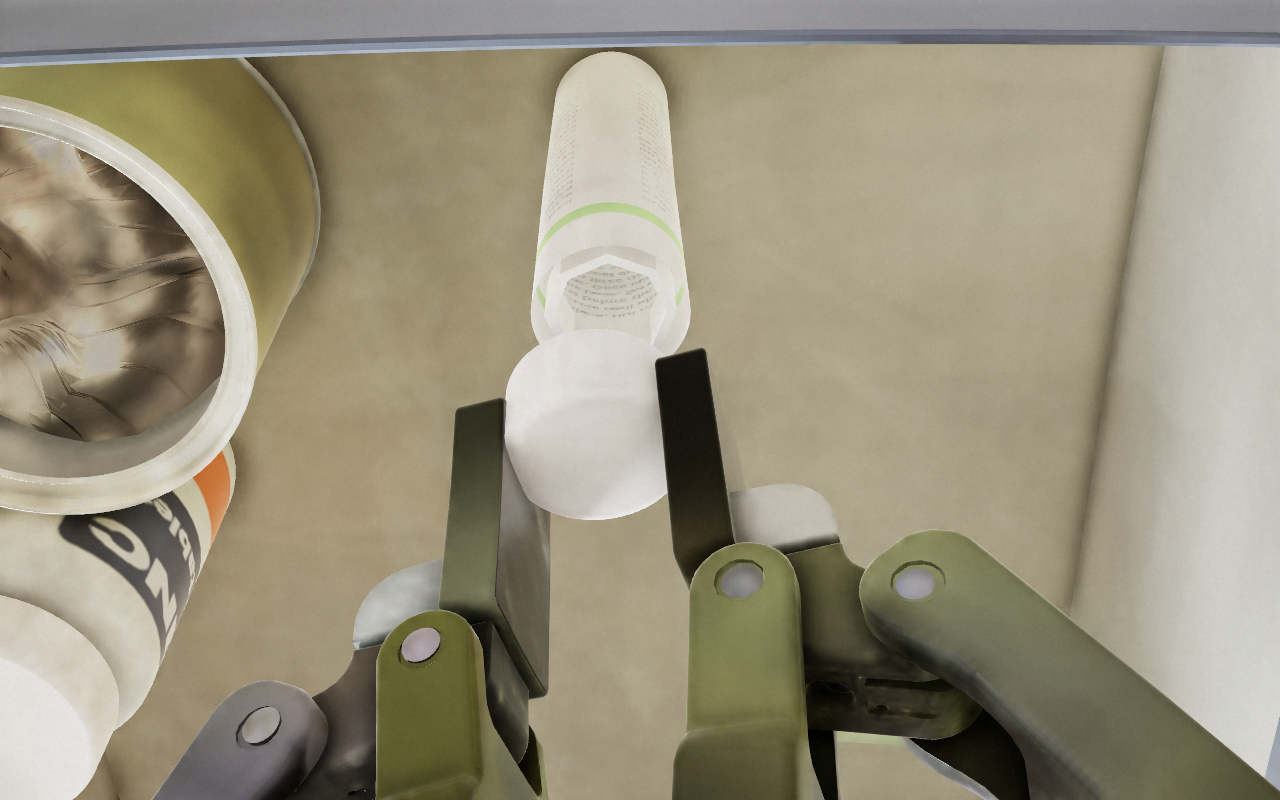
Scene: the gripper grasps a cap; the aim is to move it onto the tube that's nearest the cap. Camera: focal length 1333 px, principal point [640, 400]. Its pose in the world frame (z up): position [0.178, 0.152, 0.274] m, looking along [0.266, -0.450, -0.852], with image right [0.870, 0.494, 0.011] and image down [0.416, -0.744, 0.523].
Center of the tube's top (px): [610, 314]
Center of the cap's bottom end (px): [593, 397]
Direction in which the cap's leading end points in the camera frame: [-0.05, -0.59, 0.80]
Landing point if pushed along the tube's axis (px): [595, 346]
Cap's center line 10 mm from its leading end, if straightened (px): [592, 436]
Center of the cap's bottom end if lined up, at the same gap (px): [609, 364]

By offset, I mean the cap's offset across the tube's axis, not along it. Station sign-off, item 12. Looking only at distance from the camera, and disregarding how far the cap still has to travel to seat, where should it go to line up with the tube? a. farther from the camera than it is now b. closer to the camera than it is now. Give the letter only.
b

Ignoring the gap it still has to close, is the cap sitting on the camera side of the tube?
No

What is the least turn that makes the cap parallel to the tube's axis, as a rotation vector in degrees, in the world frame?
[-3, -4, 0]

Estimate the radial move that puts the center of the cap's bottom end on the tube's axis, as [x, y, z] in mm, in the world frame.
[-0.7, 5.9, 0.0]

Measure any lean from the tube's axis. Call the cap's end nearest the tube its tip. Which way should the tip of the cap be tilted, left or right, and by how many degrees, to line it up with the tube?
Right, 2 degrees

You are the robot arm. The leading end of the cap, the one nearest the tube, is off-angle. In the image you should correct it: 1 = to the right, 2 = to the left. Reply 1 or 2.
1

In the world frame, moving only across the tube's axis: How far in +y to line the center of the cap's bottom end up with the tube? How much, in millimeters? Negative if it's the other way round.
5.9

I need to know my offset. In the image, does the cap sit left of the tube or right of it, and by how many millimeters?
Left of it, 2.1 mm

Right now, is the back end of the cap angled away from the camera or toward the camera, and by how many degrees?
Away from the camera, 5 degrees

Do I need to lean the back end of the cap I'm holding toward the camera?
Yes.
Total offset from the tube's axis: 5.9 mm
